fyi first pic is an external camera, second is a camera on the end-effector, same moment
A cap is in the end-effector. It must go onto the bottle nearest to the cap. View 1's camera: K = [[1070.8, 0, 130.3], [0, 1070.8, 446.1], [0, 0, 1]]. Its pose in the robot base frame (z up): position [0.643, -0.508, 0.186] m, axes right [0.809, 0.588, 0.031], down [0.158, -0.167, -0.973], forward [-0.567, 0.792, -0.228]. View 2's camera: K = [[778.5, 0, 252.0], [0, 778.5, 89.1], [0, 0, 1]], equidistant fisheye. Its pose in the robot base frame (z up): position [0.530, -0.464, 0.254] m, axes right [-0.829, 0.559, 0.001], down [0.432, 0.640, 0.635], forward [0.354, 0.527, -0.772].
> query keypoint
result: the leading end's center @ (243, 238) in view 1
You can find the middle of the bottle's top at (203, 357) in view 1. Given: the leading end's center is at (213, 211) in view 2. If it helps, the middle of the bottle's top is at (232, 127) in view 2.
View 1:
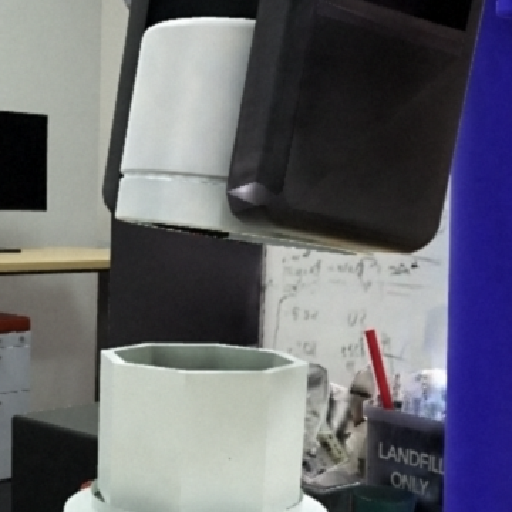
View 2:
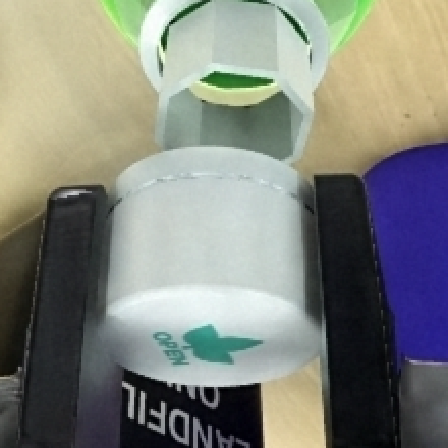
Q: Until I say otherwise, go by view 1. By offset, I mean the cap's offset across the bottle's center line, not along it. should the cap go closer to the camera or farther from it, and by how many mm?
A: farther from the camera, 0.9 mm
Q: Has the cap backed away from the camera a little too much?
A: No
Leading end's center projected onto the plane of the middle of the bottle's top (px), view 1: (236, 359)
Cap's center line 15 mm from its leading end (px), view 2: (210, 306)
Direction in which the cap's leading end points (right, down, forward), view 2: [-0.01, -0.73, 0.68]
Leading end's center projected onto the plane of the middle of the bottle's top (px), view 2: (216, 142)
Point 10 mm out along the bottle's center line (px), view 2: (230, 175)
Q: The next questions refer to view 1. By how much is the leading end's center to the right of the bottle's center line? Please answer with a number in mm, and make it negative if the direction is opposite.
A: 4.0
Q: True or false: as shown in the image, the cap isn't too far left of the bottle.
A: True
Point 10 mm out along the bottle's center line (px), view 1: (206, 271)
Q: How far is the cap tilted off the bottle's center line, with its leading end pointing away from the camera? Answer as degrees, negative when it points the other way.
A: -3.6
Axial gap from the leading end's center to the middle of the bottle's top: 13.9 mm
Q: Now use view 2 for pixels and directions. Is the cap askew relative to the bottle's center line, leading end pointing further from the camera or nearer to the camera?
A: Nearer
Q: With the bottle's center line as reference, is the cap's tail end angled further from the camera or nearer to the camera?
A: Further
